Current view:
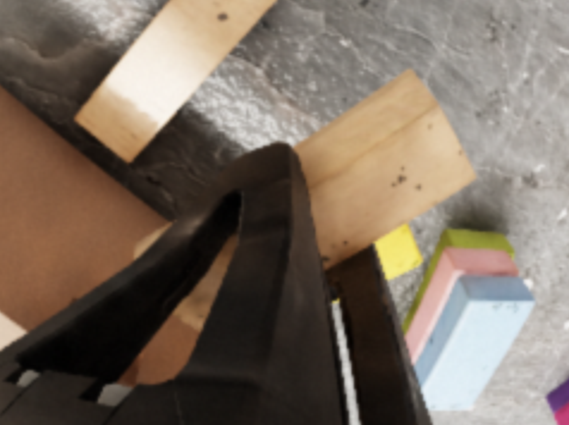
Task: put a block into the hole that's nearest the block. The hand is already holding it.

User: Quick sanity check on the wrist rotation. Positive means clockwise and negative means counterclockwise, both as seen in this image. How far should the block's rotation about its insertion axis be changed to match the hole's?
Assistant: 16°
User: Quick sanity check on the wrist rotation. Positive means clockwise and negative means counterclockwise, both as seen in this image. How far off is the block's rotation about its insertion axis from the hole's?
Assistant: -16°
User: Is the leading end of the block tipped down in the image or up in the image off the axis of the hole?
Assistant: Up
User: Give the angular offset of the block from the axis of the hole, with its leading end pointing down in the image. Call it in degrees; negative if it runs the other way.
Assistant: -12
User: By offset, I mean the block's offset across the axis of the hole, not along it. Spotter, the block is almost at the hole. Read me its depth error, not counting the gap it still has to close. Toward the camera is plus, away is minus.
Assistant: -1.6 mm
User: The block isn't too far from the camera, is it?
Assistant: Yes, it is.
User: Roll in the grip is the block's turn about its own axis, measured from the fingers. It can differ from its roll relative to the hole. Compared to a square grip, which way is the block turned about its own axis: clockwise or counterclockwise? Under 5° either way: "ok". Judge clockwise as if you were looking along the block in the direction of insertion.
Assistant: Counterclockwise
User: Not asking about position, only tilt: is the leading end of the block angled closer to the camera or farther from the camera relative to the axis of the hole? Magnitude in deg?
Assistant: Closer, 3°
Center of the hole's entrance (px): (102,341)
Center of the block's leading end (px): (167,289)
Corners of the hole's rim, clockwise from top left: (73,296), (145,346), (134,387), (53,335)
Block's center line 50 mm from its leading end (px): (346,188)
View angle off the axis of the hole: 45°
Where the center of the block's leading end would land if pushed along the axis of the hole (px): (106,339)
